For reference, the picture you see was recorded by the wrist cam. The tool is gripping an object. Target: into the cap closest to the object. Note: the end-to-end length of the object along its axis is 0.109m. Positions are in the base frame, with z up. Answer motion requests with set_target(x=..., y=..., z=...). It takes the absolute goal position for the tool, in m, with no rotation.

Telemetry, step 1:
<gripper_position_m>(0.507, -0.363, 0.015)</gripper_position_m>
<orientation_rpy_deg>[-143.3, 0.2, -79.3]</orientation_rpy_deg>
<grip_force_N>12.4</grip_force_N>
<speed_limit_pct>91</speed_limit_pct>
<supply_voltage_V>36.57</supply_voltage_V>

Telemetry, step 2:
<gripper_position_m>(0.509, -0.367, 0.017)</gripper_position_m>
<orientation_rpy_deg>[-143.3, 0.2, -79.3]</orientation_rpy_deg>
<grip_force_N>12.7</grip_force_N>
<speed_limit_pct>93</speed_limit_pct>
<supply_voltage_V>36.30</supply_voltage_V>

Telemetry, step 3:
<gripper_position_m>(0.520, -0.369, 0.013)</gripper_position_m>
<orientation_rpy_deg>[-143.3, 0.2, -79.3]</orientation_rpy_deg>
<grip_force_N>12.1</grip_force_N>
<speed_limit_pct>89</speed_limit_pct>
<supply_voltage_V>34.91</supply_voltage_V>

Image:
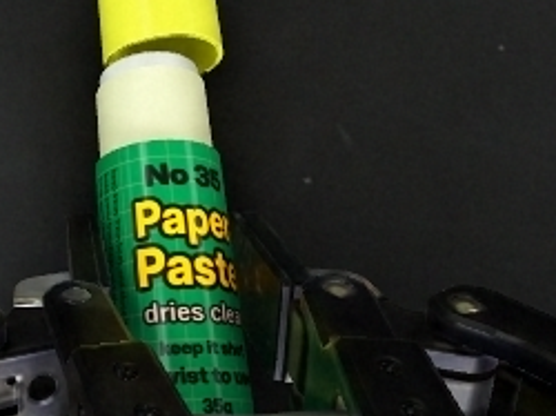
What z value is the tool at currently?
0.013
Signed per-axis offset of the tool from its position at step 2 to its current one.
(0.011, -0.002, -0.004)
